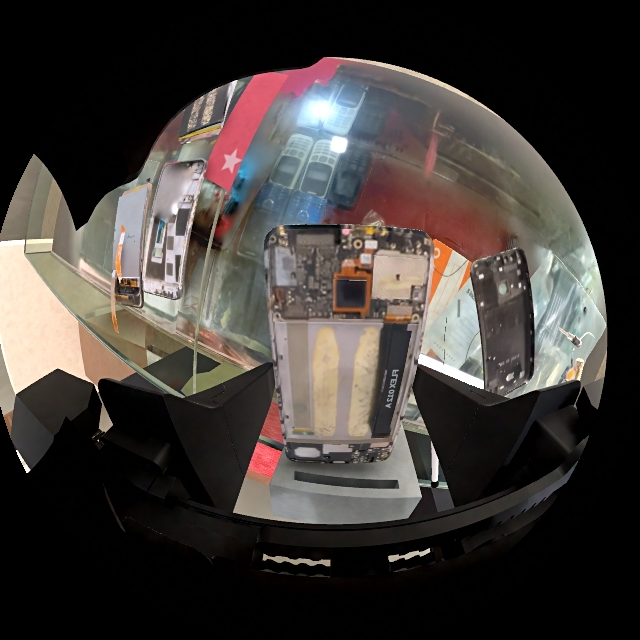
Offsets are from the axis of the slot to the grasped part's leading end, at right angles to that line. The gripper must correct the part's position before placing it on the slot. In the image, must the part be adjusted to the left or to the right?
To the right

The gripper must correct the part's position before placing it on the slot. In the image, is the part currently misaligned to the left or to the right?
To the left

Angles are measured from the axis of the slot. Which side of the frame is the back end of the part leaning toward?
Left

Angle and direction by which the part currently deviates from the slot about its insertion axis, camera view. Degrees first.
5° counterclockwise

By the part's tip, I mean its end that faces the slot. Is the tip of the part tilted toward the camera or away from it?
away

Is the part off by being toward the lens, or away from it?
Away from the lens, 11.5 mm.

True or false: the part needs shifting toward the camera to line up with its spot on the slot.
True
